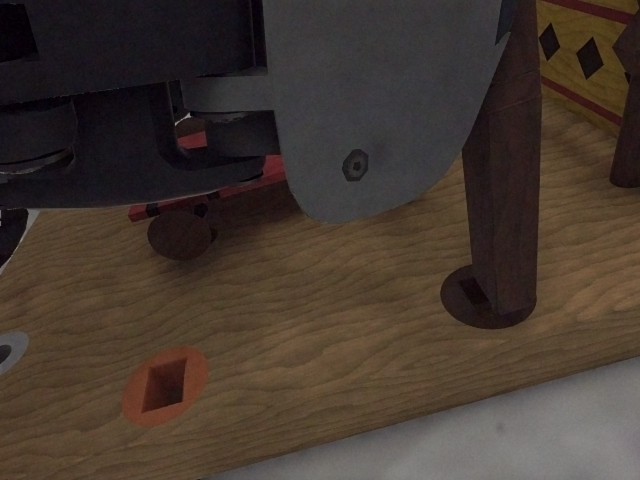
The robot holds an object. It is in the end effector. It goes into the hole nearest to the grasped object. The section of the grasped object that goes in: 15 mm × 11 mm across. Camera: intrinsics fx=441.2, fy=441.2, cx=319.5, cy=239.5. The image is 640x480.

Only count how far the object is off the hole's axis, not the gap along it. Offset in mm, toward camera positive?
6.5 mm
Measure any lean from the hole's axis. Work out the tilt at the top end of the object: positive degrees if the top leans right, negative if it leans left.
-3°
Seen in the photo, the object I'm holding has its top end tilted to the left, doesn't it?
Yes
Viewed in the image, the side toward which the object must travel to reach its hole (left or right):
Left
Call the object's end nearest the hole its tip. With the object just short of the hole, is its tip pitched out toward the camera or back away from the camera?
Back away from the camera
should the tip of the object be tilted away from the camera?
no
